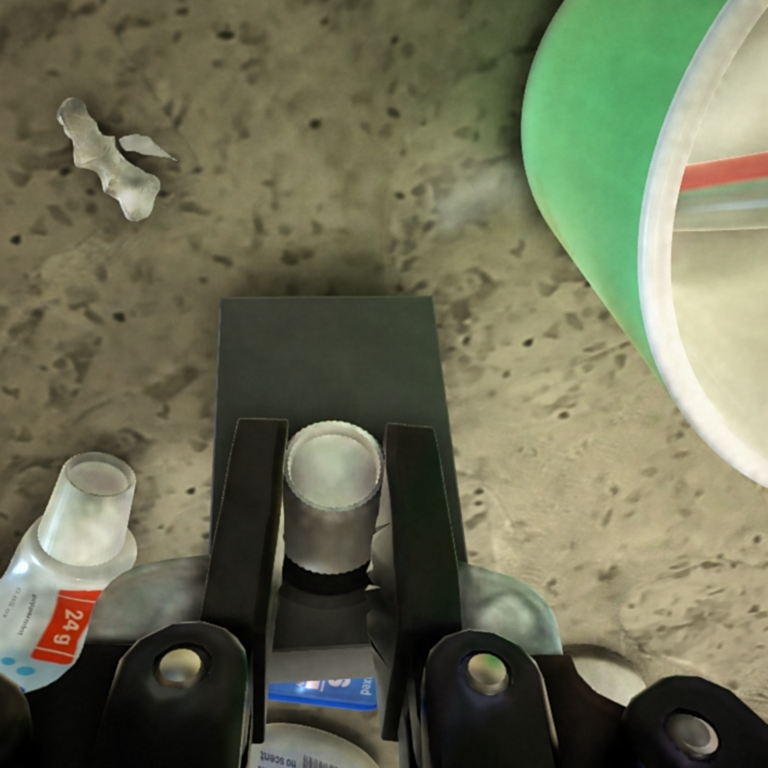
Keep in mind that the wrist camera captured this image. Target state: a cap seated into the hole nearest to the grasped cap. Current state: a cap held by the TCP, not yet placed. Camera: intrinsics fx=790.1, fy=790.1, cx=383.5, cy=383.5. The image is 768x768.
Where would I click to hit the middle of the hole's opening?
(328, 532)
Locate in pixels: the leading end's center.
(330, 522)
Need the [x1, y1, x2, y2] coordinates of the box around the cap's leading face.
[273, 473, 386, 576]
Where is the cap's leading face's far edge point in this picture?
(333, 473)
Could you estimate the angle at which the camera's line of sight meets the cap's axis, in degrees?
26
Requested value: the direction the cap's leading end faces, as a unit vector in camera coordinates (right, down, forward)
[-0.09, 0.59, 0.80]
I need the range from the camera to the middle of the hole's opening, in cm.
12.6 cm
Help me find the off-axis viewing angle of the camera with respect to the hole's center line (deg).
21
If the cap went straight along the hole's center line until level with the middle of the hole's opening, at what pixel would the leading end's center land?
(329, 530)
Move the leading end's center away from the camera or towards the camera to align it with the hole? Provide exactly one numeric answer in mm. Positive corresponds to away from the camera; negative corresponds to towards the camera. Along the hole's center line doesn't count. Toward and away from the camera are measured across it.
-0.3
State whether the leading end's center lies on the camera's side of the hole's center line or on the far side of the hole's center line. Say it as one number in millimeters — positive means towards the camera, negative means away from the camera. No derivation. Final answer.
-0.3
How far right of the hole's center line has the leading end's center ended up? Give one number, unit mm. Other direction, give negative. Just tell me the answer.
0.1
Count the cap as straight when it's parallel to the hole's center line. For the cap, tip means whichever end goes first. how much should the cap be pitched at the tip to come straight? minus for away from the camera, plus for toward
-4°
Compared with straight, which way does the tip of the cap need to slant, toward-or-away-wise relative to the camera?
Away from the camera
